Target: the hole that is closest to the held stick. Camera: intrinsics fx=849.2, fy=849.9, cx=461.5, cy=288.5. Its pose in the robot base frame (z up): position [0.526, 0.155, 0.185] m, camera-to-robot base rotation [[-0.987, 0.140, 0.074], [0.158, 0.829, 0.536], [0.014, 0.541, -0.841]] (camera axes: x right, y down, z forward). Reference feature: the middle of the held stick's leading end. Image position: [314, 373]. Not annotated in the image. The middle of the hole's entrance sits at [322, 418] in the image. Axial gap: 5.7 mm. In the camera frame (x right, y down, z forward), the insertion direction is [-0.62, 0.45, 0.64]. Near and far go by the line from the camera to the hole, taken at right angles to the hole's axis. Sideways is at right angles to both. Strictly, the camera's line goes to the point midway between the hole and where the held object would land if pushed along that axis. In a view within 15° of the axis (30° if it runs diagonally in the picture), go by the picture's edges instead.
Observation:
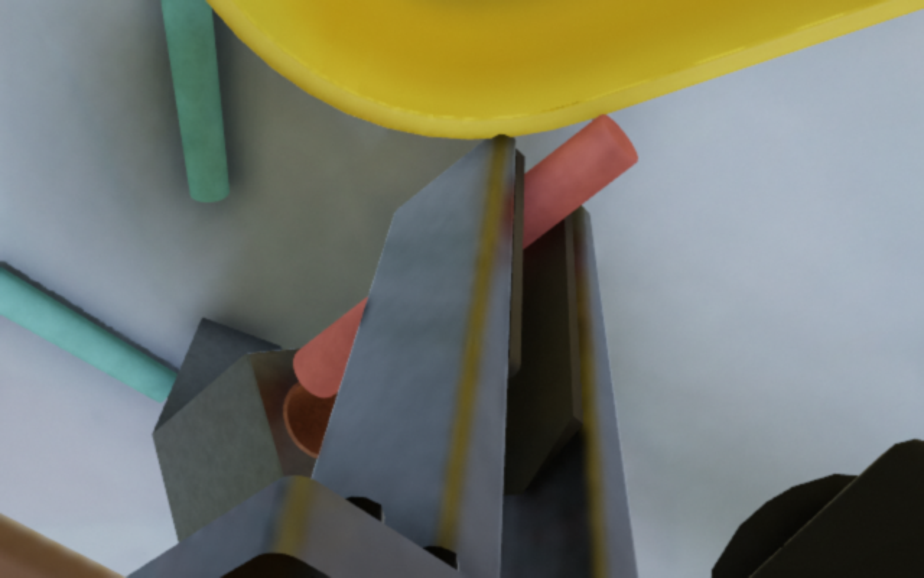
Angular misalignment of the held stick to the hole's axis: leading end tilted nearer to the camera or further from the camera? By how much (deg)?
nearer, 13.8°

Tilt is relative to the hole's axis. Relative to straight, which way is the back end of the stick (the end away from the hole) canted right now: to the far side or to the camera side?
Far side

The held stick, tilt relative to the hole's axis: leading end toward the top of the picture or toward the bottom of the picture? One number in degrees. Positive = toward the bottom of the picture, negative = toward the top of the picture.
+1.3

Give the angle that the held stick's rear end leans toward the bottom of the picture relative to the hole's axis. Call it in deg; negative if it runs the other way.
-1.3

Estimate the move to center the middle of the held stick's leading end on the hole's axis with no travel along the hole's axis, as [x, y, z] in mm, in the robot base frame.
[-3.5, 6.0, 3.7]

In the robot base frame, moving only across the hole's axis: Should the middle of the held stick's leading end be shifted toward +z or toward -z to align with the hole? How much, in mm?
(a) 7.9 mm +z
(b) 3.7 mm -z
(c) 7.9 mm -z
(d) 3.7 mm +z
d

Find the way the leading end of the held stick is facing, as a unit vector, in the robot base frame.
[0.82, 0.57, -0.09]

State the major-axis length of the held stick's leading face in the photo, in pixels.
56 px

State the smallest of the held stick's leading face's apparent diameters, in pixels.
35 px

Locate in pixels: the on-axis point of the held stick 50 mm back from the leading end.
[509, 223]

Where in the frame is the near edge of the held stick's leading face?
[299, 383]

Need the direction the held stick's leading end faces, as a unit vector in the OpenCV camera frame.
[-0.72, 0.54, 0.44]

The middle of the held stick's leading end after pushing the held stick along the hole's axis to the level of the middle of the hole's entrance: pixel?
[299, 385]
